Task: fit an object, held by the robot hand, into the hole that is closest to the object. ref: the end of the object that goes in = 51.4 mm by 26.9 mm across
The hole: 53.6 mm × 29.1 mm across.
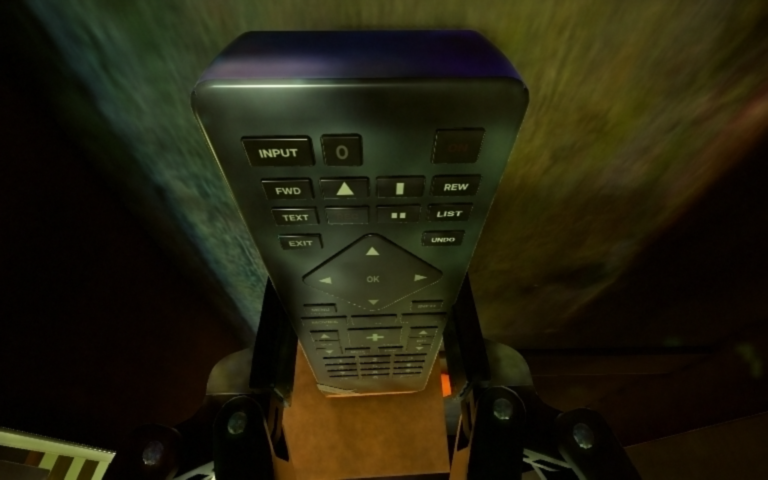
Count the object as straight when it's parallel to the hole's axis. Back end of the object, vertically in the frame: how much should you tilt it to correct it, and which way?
17.2°, down

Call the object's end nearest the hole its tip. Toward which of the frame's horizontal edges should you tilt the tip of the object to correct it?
Toward the top edge

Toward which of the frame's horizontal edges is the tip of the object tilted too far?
Toward the bottom edge
